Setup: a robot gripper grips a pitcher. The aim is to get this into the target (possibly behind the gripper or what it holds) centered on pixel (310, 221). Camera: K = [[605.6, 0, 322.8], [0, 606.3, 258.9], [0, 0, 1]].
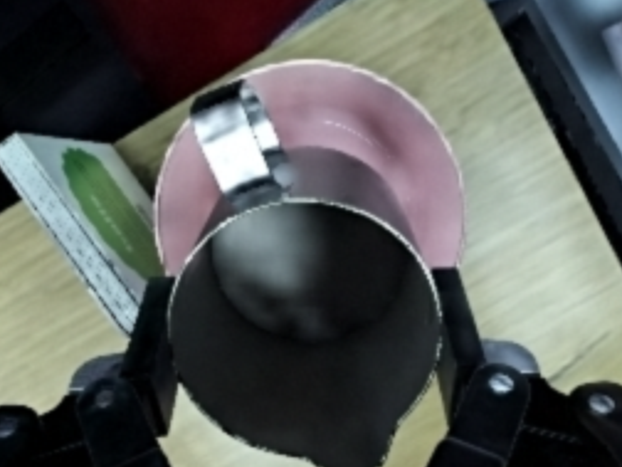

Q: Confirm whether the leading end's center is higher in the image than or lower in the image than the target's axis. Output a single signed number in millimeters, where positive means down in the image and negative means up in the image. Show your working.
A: Leading end at (309, 249), target at (310, 221)
Gap along the axis ≈ 13.1 mm
Pushed straight in, it lands at (310, 244)
Its miss has a component of 23.5 px down in the image
Scale that way ≈ 2.49 px/mm
Offset = 23.5 / 2.49 = 9.4 mm
Answer: 9.4
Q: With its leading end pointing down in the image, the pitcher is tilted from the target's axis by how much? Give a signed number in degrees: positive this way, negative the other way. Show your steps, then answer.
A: Leading end at (309, 249)
50 mm back along its center line: (307, 291)
If it were straight, that would be at (304, 270)
The difference has a component of 22.2 px down in the image
At about 3.28 px/mm, that's 22.2 / 3.28 = 6.8 mm
Its tail end leans asin(6.8 / 50) = 8° that way, so its leading end points up in the image
Answer: -8
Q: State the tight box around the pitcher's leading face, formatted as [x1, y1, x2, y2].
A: [208, 145, 410, 343]
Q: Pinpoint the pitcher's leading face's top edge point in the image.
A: (308, 145)
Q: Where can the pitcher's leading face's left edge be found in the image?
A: (207, 249)
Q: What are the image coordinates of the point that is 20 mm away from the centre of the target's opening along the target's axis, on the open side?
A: (309, 225)
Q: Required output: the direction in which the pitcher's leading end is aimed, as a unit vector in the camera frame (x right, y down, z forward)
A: [-0.01, -0.28, 0.96]
